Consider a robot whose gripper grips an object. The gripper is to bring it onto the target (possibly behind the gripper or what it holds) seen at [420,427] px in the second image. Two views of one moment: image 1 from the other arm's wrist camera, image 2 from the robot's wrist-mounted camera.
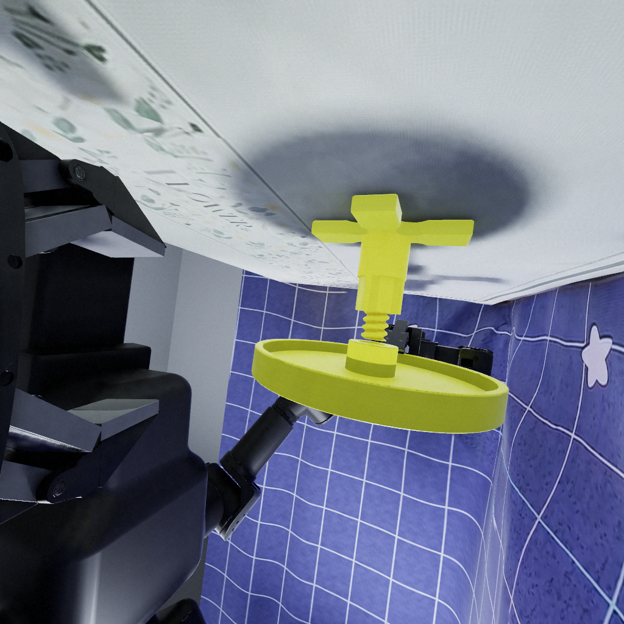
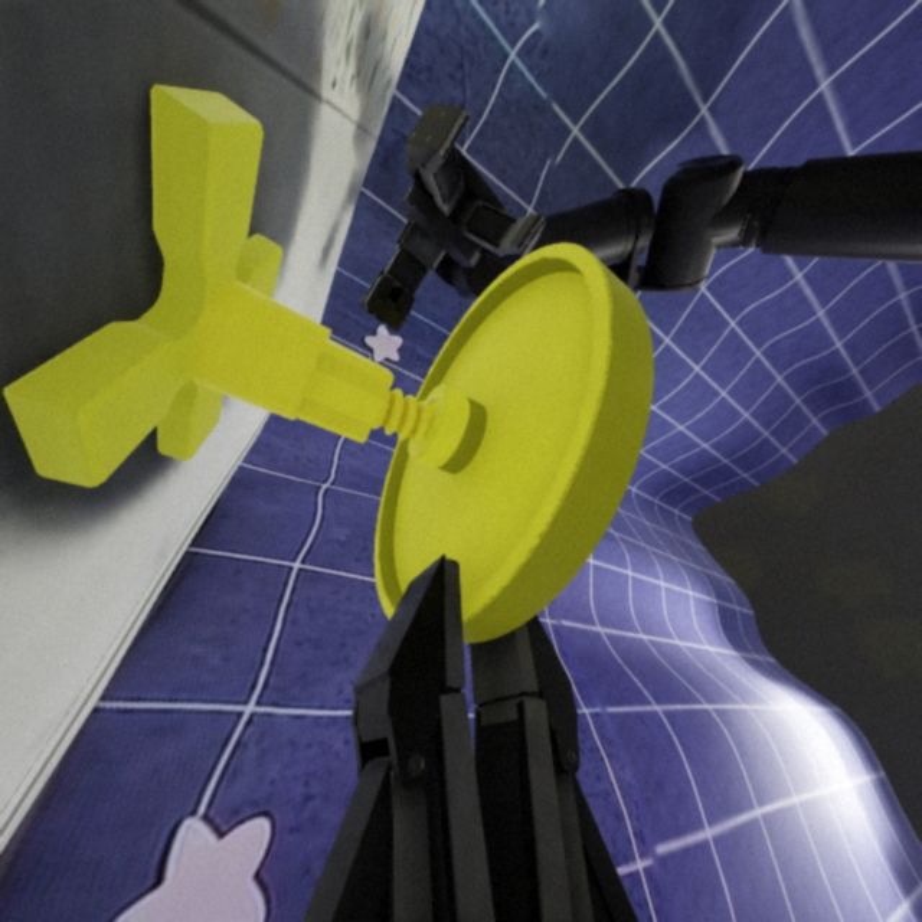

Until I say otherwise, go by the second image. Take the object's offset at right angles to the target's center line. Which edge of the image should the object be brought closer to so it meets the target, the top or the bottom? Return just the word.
bottom
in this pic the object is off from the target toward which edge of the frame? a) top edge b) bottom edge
a
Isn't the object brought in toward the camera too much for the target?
No
